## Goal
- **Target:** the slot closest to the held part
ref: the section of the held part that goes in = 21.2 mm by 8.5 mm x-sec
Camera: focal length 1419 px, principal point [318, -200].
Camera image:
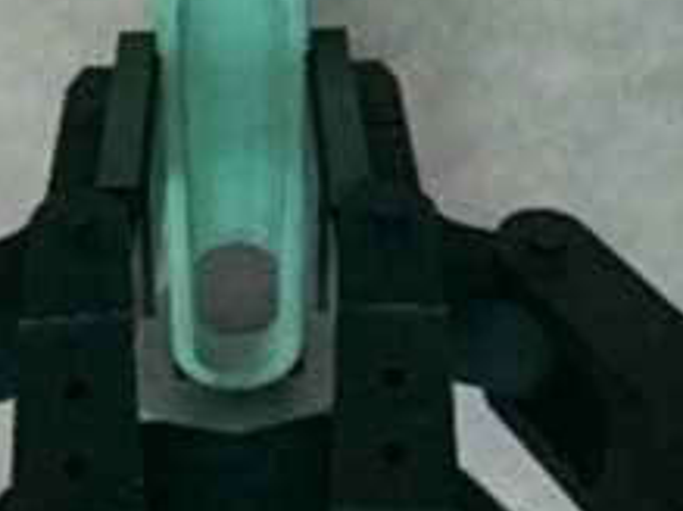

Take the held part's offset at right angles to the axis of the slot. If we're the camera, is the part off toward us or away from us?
toward us
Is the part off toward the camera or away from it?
toward
